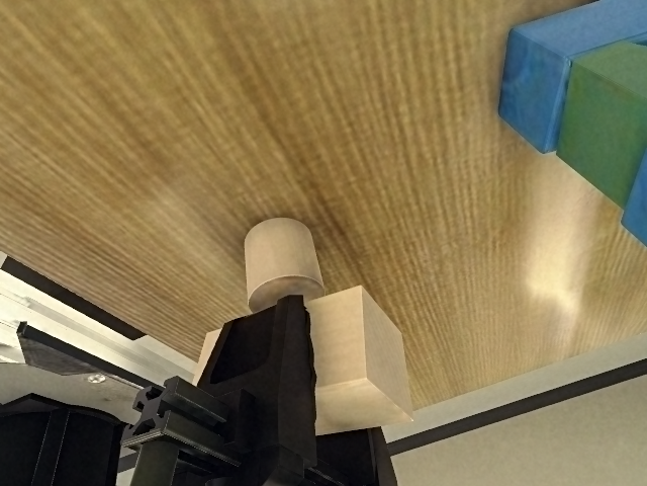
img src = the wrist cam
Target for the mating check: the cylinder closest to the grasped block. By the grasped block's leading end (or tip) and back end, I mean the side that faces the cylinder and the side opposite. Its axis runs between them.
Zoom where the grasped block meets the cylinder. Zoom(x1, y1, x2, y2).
zoom(100, 180, 390, 470)
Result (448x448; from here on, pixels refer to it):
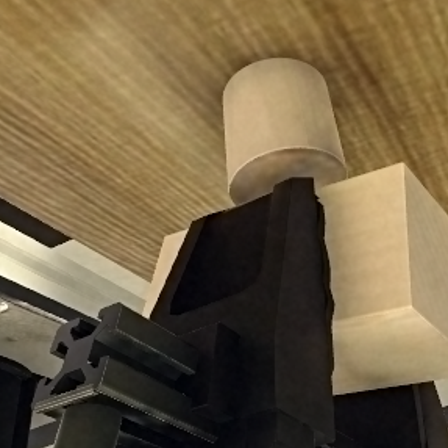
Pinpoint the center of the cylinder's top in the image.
[289, 186]
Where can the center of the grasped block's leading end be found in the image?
[311, 235]
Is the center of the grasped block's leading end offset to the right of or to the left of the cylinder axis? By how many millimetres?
right, 3 mm
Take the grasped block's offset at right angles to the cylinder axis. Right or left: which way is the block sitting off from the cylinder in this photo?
right
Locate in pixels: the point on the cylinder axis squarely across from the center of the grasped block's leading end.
[297, 237]
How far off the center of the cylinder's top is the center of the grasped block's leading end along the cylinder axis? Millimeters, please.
14 mm
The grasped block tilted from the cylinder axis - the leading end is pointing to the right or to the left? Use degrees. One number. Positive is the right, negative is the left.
14
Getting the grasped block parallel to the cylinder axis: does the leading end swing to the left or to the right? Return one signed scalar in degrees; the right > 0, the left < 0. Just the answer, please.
-14
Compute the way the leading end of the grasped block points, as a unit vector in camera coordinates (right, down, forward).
[0.05, -0.71, 0.71]
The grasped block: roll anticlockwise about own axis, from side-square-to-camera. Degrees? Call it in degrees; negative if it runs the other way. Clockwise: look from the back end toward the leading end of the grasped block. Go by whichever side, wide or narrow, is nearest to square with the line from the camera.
36
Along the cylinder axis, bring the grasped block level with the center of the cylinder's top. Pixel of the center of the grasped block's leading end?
[302, 184]
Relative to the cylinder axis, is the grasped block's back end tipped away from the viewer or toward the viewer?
toward
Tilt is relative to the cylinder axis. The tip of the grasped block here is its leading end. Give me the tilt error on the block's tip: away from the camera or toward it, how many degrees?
Away from the camera, 2°
